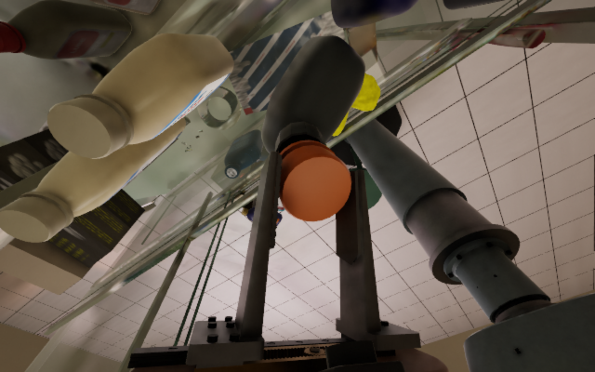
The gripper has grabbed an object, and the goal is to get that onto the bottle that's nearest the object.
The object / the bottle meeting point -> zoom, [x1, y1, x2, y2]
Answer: [250, 80, 380, 210]
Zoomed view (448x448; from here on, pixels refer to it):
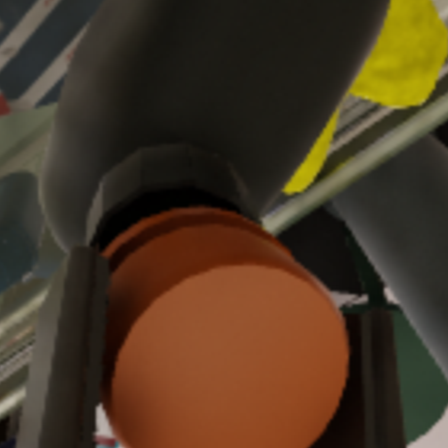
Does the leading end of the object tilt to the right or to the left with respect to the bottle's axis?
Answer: Left
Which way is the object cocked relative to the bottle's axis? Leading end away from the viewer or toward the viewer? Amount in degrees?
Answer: 7° away
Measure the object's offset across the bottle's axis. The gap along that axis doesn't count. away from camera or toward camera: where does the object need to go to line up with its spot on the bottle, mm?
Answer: toward camera, 3.4 mm
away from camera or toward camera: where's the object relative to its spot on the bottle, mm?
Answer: away from camera, 3.4 mm
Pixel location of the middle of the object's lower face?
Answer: [190, 322]
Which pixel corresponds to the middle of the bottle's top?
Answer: [177, 269]
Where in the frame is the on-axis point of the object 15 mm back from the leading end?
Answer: [211, 352]
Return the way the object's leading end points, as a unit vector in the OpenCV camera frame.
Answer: [-0.22, -0.40, 0.89]
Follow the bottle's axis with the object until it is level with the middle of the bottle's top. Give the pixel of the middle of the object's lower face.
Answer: [184, 283]
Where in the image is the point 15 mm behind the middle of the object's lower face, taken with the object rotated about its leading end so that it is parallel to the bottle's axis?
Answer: [197, 363]
